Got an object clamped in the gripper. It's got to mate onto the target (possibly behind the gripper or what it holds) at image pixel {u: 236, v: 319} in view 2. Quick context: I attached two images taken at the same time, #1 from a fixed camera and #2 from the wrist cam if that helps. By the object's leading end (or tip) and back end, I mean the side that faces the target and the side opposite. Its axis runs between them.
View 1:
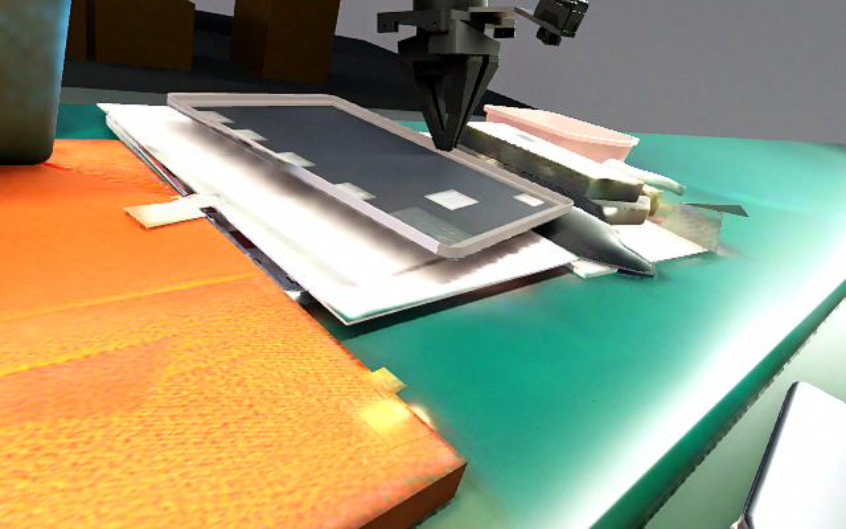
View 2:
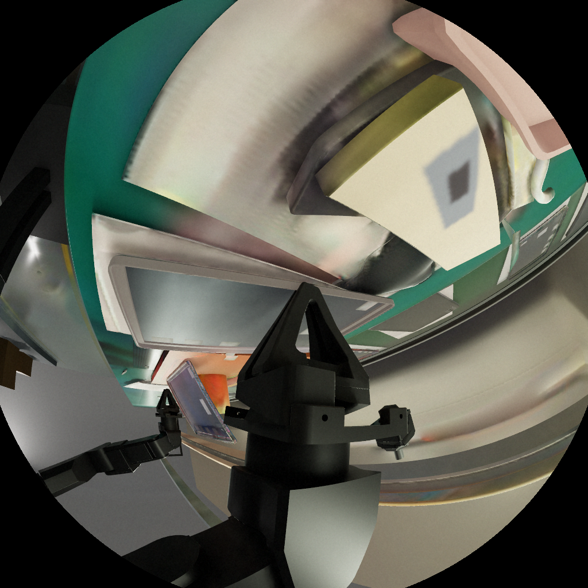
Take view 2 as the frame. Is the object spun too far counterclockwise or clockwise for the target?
Counterclockwise
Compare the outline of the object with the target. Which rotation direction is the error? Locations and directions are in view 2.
Counterclockwise
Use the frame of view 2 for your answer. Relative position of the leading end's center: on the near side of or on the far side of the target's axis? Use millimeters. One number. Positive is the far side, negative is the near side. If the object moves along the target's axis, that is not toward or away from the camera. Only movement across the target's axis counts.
-21.0
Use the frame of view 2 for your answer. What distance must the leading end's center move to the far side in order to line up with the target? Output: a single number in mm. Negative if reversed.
21.0
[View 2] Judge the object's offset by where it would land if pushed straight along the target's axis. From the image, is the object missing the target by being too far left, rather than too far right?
No
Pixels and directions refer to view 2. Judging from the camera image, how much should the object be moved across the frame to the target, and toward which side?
20.4 mm toward the left
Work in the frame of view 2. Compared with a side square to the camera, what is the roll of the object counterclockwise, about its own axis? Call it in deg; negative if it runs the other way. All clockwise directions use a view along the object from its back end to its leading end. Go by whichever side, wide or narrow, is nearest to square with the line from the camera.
-23
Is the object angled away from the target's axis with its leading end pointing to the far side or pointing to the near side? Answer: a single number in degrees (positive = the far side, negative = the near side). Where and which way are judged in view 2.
-1
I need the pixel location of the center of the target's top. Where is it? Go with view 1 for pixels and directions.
x=330, y=177
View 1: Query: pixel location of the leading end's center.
x=371, y=159
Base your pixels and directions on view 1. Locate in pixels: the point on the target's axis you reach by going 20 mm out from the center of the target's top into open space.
x=335, y=150
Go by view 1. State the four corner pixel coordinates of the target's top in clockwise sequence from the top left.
x=96, y=102, x=321, y=113, x=583, y=258, x=351, y=327
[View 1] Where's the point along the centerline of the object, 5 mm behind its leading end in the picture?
x=373, y=153
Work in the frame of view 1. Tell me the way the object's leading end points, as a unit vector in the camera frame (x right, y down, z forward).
[-0.24, 0.86, 0.44]
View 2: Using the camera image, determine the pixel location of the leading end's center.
x=255, y=324
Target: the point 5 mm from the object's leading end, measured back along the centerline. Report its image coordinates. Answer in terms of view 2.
x=256, y=328
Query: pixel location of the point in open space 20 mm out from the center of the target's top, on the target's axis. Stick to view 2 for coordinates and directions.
x=237, y=336
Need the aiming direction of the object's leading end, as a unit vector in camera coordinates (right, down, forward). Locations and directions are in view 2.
[-0.17, -0.87, 0.47]
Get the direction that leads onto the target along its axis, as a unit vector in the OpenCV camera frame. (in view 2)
[-0.17, -0.86, 0.48]
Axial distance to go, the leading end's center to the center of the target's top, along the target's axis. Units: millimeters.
15.6 mm
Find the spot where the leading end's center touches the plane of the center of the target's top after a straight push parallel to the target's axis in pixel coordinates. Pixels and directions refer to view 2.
x=254, y=310
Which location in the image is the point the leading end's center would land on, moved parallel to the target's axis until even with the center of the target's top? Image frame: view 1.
x=367, y=179
